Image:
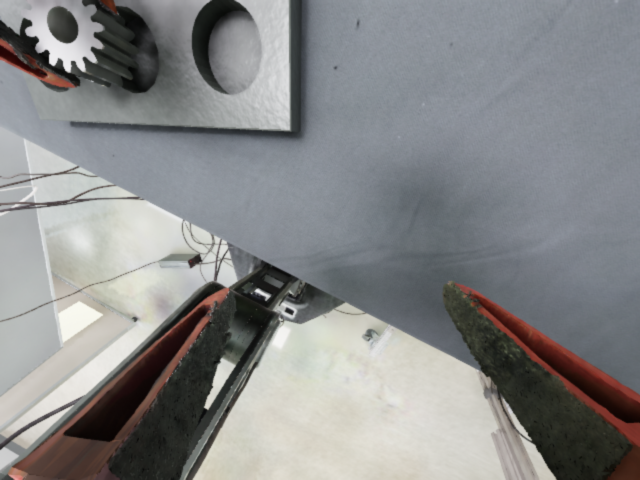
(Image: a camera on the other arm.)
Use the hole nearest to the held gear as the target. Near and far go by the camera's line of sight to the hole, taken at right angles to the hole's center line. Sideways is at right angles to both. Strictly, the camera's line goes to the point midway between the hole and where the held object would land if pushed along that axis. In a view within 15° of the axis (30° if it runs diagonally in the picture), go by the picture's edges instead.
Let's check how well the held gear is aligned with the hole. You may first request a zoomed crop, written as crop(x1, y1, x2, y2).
crop(10, 0, 190, 180)
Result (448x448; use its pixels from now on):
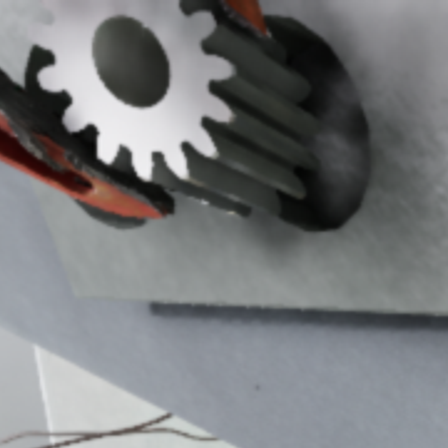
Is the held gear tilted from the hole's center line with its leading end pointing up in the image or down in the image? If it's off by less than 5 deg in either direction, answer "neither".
down
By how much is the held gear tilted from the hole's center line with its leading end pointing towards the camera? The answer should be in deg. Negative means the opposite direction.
-10
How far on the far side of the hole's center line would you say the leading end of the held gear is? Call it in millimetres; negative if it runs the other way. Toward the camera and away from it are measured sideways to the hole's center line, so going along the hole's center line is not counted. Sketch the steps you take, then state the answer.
Leading end at (237, 121), hole at (294, 130)
Gap along the axis ≈ 7.2 mm
Pushed straight in, it lands at (266, 130)
Its miss has a component of 30.5 px away from the camera
Scale that way ≈ 3.48 px/mm
Offset = 30.5 / 3.48 = 8.8 mm
Final answer: 8.8
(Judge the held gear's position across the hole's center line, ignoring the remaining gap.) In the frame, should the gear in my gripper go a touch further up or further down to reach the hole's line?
up
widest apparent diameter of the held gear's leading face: 213 px
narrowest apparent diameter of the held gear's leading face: 159 px
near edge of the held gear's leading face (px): (323, 152)
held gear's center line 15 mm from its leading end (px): (178, 89)
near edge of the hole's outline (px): (371, 154)
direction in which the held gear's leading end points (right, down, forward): [0.02, -0.28, 0.96]
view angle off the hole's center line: 48 deg
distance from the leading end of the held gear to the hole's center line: 9.0 mm
